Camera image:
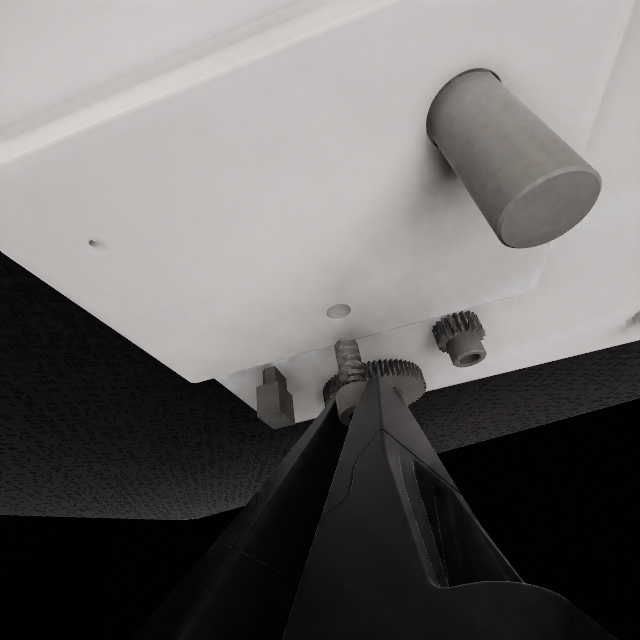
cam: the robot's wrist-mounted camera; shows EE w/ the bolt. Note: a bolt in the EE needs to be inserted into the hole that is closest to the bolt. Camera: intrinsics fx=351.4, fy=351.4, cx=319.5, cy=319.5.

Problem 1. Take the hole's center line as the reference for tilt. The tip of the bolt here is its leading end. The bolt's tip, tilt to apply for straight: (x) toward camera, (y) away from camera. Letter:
x
